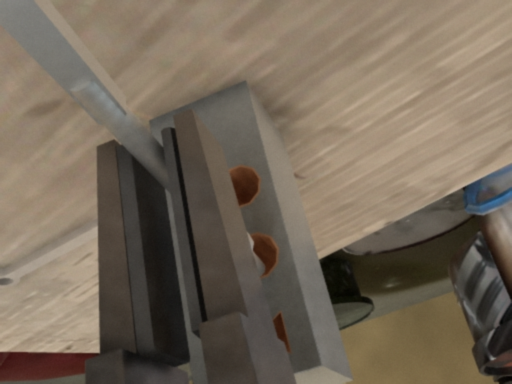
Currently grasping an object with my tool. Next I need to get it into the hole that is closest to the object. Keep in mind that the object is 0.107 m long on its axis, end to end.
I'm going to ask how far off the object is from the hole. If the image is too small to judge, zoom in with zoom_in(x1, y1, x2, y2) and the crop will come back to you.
zoom_in(200, 210, 310, 320)
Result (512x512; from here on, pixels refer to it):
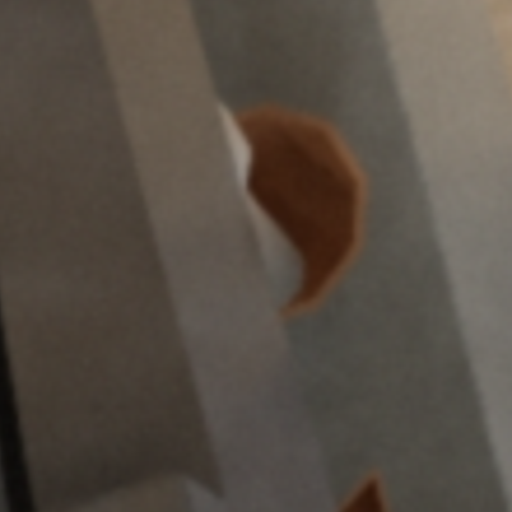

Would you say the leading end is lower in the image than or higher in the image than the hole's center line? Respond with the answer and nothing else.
lower

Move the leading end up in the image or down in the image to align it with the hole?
up

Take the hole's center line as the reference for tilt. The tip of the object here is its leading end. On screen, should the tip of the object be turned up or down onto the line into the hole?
up

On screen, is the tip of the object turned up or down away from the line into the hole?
down
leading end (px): [267, 275]
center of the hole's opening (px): [259, 214]
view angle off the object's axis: 30°
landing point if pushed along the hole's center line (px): [273, 279]
